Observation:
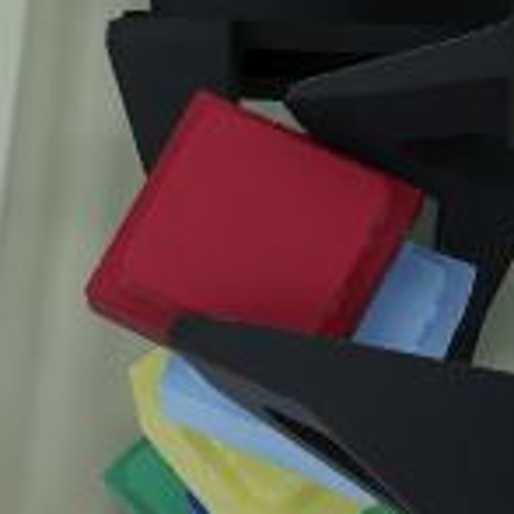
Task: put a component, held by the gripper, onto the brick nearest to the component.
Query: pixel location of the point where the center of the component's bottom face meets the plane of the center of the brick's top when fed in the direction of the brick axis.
[253, 271]
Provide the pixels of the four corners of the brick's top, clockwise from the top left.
[260, 192], [455, 264], [373, 446], [178, 367]
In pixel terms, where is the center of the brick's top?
[315, 316]
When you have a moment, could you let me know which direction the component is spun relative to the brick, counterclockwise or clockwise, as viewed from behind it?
Clockwise
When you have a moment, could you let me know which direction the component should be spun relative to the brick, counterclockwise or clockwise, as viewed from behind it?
Counterclockwise
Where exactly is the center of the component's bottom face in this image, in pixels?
[253, 262]
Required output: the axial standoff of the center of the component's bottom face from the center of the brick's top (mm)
4.2
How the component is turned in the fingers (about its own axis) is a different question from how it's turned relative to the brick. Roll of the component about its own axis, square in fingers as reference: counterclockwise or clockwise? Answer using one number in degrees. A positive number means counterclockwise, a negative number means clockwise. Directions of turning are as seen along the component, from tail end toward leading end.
1.0
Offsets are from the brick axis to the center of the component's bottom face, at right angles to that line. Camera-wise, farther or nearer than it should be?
Farther
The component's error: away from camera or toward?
Away from the camera.
